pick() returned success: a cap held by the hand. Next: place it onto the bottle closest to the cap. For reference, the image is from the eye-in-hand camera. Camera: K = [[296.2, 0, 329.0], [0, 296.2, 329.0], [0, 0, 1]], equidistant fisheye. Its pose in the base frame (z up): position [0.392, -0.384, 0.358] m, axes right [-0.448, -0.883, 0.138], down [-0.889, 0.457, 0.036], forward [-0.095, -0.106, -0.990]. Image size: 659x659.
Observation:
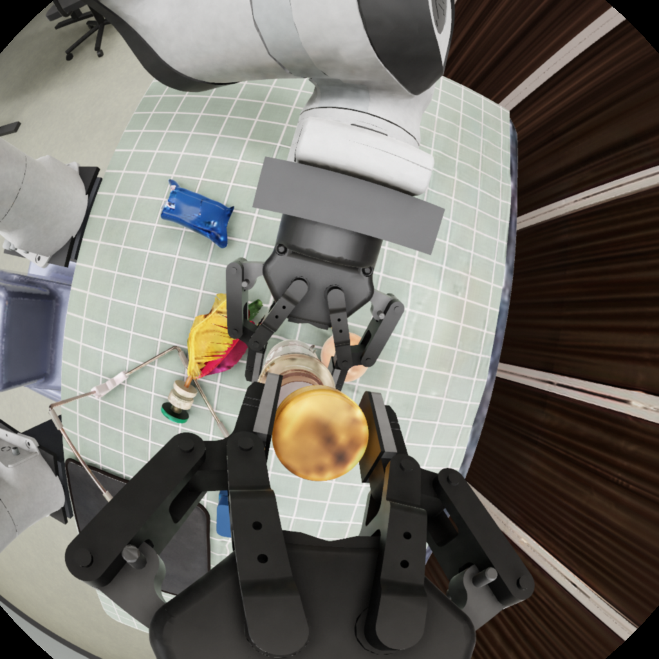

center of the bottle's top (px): (298, 410)
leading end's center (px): (317, 428)
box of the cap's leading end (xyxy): [272, 384, 360, 469]
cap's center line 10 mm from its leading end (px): (319, 434)
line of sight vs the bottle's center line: 17.9 degrees
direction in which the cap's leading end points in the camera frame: [-0.15, 0.10, 0.98]
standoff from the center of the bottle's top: 34.4 mm
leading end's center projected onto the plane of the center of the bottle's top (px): (311, 406)
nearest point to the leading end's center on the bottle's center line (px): (301, 433)

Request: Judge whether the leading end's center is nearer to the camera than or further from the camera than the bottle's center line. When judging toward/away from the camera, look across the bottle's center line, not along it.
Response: nearer

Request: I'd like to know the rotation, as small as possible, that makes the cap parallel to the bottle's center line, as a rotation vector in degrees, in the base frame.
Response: [-4, -7, 0]

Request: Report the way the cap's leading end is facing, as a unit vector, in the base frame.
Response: [-0.11, 0.07, -0.99]

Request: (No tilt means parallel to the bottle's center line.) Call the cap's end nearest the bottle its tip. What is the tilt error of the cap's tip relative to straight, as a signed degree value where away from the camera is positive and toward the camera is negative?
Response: +7.5°

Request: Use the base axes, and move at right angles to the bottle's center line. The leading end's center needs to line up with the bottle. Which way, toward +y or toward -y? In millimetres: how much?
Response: +y, 7.1 mm
